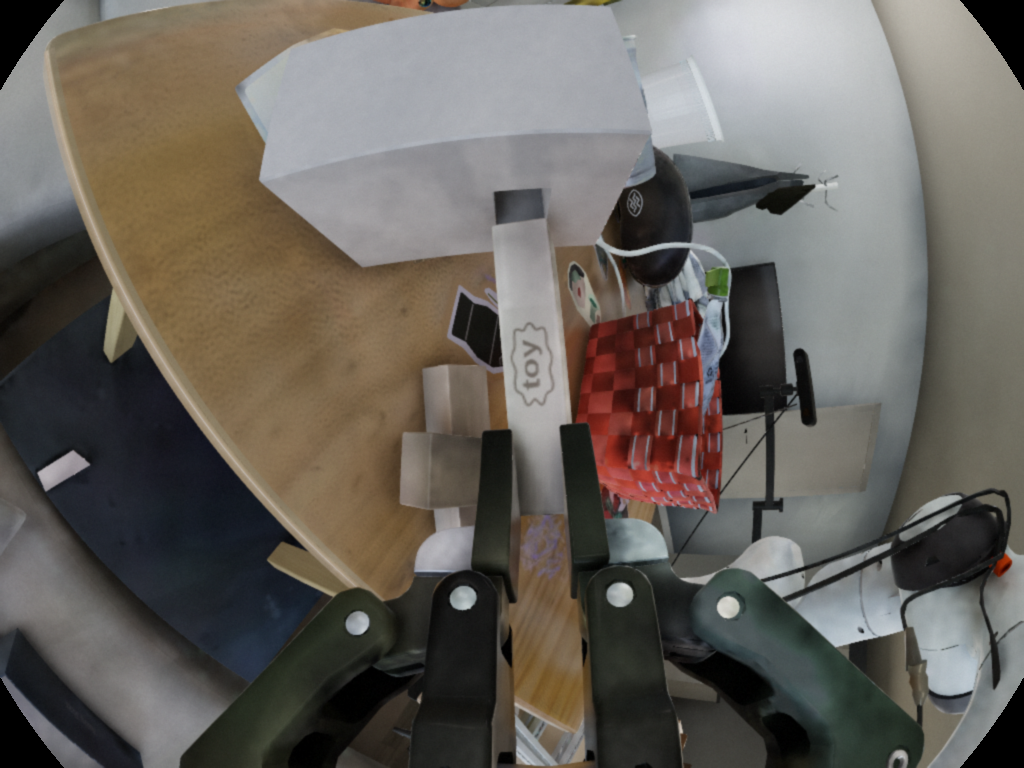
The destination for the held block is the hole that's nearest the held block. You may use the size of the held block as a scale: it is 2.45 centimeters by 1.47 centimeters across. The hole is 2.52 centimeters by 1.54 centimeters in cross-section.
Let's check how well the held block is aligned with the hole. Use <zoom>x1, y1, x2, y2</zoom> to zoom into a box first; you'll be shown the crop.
<zoom>200, 80, 690, 570</zoom>
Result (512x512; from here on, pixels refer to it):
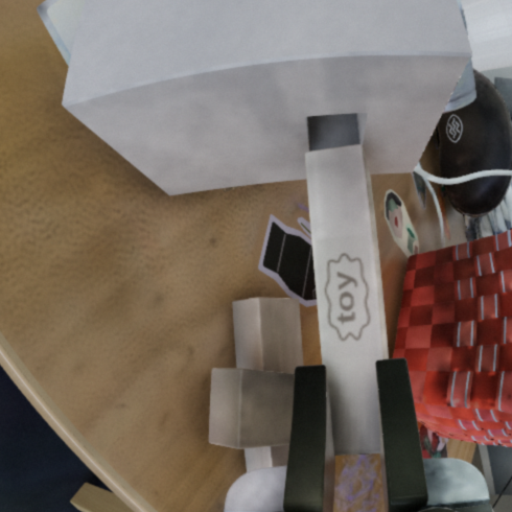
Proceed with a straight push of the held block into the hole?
Not yet. Twist the held block 9.6° clockwise, as seen from its back end. Move the held block 3.1 mm toward the camera. Then slide it straight in.
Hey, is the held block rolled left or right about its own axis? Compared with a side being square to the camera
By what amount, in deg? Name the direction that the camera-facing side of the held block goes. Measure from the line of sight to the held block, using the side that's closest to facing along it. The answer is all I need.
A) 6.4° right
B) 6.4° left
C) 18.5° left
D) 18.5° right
B
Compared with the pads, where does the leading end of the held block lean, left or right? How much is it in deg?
1.0° left
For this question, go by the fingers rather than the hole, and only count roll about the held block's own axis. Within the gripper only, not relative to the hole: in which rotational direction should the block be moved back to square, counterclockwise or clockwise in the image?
Clockwise
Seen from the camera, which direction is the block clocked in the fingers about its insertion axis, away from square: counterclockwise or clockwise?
counterclockwise
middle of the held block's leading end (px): (340, 164)
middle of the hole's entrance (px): (335, 136)
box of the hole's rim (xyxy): [304, 112, 367, 156]
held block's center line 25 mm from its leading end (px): (349, 252)
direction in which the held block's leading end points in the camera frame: [-0.09, -1.00, 0.03]
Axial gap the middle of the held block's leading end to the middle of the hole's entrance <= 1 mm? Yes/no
no
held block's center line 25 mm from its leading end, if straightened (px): (348, 252)
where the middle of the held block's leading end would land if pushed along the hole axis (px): (337, 141)
